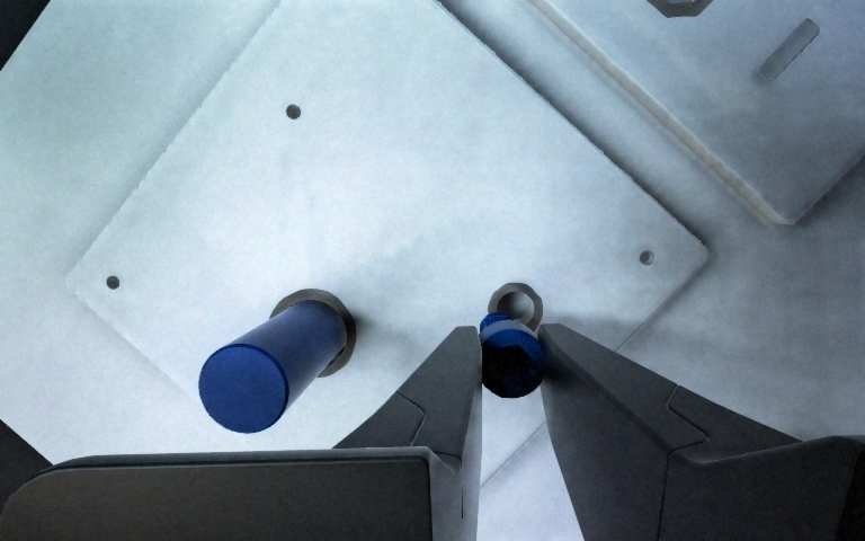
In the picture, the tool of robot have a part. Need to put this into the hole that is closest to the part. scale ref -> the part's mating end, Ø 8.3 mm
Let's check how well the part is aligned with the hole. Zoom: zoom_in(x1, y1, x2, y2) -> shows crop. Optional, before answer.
zoom_in(410, 250, 530, 370)
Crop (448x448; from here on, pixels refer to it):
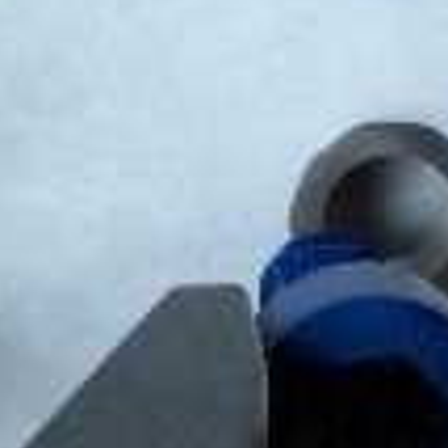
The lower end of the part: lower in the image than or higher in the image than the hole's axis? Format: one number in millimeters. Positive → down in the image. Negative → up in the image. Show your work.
Leading end at (324, 295), hole at (392, 224)
Gap along the axis ≈ 3.9 mm
Pushed straight in, it lands at (322, 281)
Its miss has a component of 58.5 px down in the image
Scale that way ≈ 15.75 px/mm
Offset = 58.5 / 15.75 = 3.7 mm
Final answer: +3.7
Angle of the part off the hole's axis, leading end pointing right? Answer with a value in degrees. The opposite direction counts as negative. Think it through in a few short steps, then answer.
Leading end at (324, 295)
20 mm back along its center line: (360, 381)
If it were straight, that would be at (338, 384)
The difference has a component of 22.0 px right
At about 19.38 px/mm, that's 22.0 / 19.38 = 1.1 mm
Its rear end leans asin(1.1 / 20) = 3° that way, so its leading end points left
Final answer: -3
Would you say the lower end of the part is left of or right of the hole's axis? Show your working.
Leading end at (324, 295), hole at (392, 224)
Gap along the axis ≈ 3.9 mm
Pushed straight in, it lands at (322, 281)
Its miss has a component of 69.1 px left
Scale that way ≈ 16.01 px/mm
Offset = 69.1 / 16.01 = 4.3 mm
Final answer: Left
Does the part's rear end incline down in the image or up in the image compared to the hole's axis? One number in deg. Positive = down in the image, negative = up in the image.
0
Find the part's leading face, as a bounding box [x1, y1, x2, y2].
[257, 228, 392, 361]
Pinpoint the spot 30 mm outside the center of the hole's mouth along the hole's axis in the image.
(433, 345)
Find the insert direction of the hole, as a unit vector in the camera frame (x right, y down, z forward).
[0.08, -0.13, 0.99]
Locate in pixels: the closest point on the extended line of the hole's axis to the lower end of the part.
(396, 236)
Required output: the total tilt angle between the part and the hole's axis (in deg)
3°
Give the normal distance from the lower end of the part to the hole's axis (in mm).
5.7 mm
